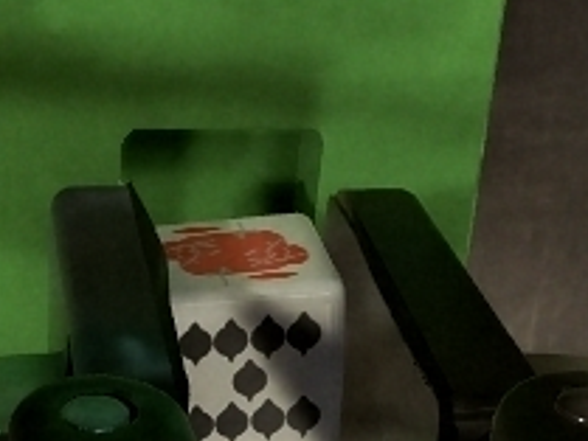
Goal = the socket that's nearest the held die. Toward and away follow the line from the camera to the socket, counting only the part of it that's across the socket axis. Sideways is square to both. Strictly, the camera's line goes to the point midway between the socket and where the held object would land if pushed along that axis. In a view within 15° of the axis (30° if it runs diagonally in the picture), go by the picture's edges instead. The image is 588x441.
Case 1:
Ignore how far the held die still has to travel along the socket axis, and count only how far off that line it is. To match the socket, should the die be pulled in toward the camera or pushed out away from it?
Pulled in
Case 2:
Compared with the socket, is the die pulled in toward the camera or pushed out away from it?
Pushed out
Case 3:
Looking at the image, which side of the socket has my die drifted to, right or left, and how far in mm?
Left, 2 mm
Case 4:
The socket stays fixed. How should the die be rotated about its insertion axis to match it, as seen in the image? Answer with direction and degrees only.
clockwise 5 degrees
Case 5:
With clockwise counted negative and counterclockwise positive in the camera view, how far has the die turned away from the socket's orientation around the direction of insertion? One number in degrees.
+5°
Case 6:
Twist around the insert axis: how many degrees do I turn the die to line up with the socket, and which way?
5°, clockwise
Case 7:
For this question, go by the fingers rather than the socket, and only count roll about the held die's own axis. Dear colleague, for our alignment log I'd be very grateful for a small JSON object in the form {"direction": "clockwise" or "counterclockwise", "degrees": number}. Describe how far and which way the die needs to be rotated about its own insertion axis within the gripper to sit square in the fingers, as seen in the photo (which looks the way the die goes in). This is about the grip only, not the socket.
{"direction": "clockwise", "degrees": 6}
